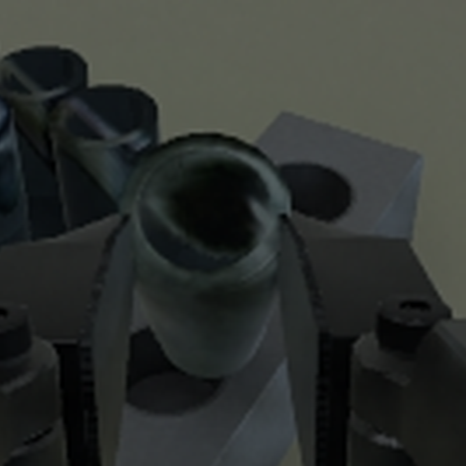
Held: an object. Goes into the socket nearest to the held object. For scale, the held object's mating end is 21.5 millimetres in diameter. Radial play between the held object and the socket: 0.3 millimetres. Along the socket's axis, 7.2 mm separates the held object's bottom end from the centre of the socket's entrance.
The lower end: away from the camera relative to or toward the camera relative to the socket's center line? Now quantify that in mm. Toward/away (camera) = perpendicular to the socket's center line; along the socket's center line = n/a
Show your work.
Lower end at [209, 329], socket at [166, 367]
Gap along the axis ≈ 7.2 mm
Pushed straight in, it lands at [210, 355]
Its miss has a component of 9.1 px away from the camera
Scale that way ≈ 4.0 px/mm
Offset = 9.1 / 4.0 = 2.3 mm
So: 2.3 mm away
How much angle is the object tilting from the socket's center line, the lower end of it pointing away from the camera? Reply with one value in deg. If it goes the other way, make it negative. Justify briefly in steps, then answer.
If it were straight, the object would be seen about 43° from end-on
It's seen about 19° from end-on
Its top leans 43 - 19 = 24° toward the camera, so its lower end points away from the camera
So: 24
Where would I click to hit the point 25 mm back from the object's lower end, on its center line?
[207, 280]
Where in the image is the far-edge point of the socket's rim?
[164, 323]
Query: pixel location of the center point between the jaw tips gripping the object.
[205, 229]
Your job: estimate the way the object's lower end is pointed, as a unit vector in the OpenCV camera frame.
[-0.04, 0.39, 0.92]
